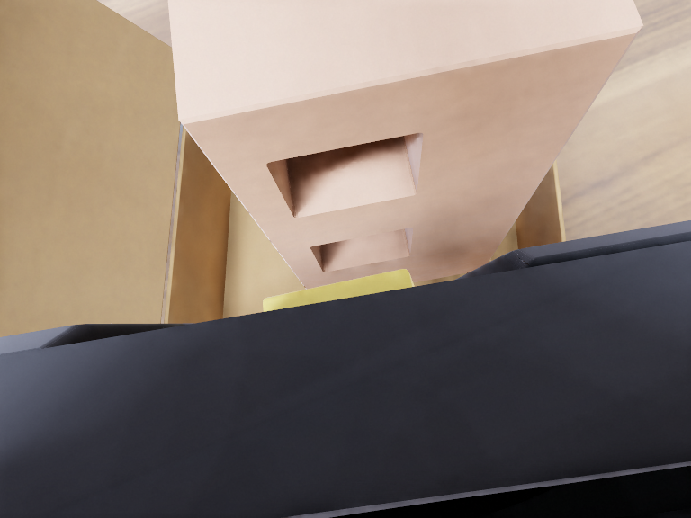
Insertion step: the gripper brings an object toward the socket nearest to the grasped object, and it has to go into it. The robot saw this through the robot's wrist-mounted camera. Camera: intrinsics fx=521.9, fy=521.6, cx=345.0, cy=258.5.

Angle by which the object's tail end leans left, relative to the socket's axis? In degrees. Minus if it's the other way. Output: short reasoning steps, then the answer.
Leading end at (349, 301)
10 mm back along its center line: (356, 346)
If it were straight, that would be at (357, 347)
The difference has a component of 1.0 px left
At about 4.72 px/mm, that's 1.0 / 4.72 = 0.2 mm
Its tail end leans asin(0.2 / 10) = 1° that way, so its leading end points right
Answer: 1

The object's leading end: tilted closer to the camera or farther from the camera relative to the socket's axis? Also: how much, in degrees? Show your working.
Leading end at (349, 301)
10 mm back along its center line: (356, 346)
If it were straight, that would be at (357, 347)
The difference has a component of 0.5 px closer to the camera
At about 0.57 px/mm, that's 0.5 / 0.57 = 0.9 mm
Its tail end leans asin(0.9 / 10) = 5° that way, so its leading end points farther from the camera
Answer: farther, 5 deg

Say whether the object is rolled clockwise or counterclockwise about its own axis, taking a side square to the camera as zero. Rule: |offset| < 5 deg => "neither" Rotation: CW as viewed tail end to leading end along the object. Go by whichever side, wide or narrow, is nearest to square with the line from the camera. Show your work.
Across its leading end, its midline runs from (285, 314) to (415, 288)
Square to the camera, that would run from (282, 311) to (416, 291)
So it's rolled about 10° counterclockwise
Answer: counterclockwise

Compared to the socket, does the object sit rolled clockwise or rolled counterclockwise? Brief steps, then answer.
Across its leading end, its midline runs from (285, 314) to (415, 288)
Matched to the socket, that would run from (283, 312) to (416, 290)
So it's rolled about 7° counterclockwise
Answer: counterclockwise

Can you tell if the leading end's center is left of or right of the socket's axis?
left
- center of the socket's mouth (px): (350, 180)
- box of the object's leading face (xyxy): [260, 266, 422, 328]
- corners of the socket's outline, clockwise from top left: (265, 163), (423, 131), (416, 194), (294, 218)
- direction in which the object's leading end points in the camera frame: [-0.14, -0.92, 0.37]
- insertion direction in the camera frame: [-0.17, -0.94, 0.28]
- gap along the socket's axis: 28.2 mm
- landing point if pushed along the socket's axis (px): (328, 184)
